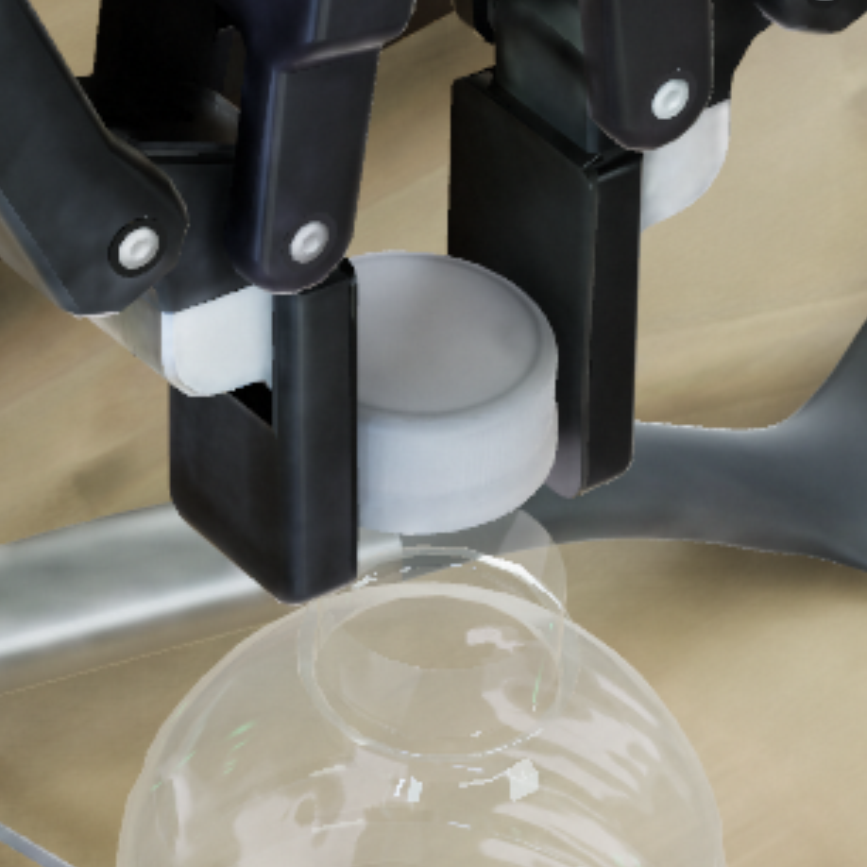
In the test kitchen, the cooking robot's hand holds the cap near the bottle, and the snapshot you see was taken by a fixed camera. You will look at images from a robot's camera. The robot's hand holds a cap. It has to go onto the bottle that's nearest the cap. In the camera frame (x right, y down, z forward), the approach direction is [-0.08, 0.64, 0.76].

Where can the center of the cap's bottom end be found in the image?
[404, 437]
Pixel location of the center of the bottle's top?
[437, 644]
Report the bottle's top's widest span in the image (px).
285 px
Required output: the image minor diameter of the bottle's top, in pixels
211 px
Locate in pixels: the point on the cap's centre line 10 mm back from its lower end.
[411, 353]
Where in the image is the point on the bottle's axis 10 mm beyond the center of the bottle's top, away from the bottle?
[441, 574]
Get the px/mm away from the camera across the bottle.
7.7
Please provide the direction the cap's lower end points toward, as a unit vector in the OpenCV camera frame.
[-0.10, 0.73, 0.68]
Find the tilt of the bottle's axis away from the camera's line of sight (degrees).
41.6 degrees
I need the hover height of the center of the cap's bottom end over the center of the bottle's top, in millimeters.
28 mm
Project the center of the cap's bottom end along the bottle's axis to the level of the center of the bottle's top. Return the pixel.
[394, 638]
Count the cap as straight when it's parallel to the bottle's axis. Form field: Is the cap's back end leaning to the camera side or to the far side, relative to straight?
The back end leans 7.0° to the far side.
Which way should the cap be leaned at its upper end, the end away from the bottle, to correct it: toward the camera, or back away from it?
Toward the camera
